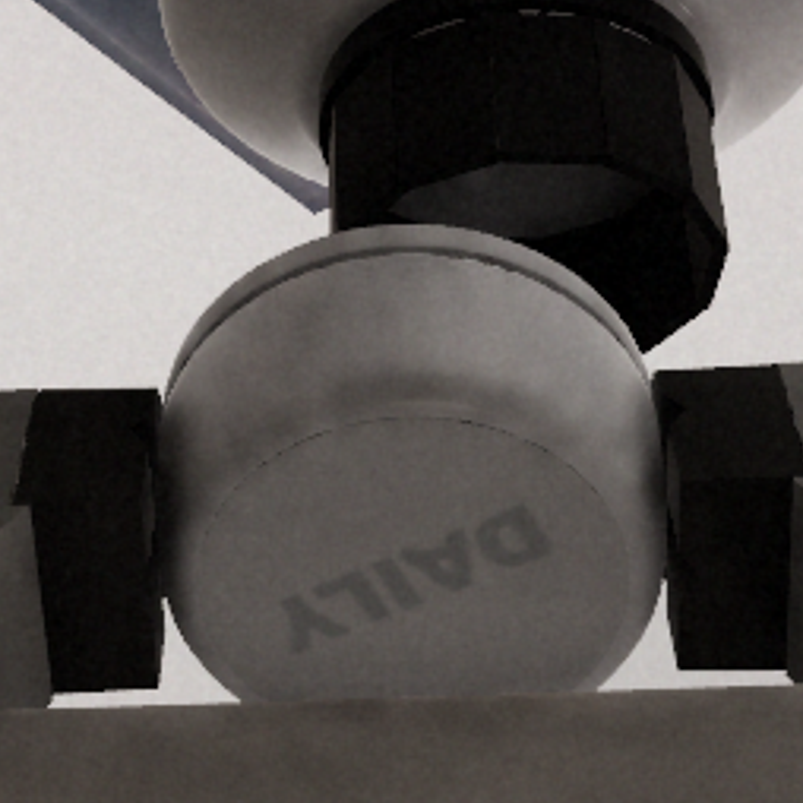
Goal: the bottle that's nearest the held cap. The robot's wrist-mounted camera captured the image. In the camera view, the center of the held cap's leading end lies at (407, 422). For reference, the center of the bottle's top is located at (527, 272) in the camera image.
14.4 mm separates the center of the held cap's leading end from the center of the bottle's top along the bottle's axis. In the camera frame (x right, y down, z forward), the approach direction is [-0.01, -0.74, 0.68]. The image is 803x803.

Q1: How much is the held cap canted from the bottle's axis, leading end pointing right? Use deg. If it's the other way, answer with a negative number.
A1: 0
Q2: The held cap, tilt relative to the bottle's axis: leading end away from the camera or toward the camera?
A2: Away
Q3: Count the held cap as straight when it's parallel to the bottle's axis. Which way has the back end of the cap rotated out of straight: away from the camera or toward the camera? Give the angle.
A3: Toward the camera, 19°
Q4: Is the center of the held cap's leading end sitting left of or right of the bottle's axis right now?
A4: Left
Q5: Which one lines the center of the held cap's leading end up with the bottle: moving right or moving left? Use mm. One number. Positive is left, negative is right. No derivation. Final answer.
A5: -10.8
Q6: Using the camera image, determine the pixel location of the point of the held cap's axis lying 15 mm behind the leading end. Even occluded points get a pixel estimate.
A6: (412, 551)
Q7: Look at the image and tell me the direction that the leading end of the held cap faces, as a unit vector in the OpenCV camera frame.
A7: [0.01, -0.47, 0.88]
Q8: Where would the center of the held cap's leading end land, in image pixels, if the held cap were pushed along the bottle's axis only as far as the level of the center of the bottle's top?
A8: (402, 275)
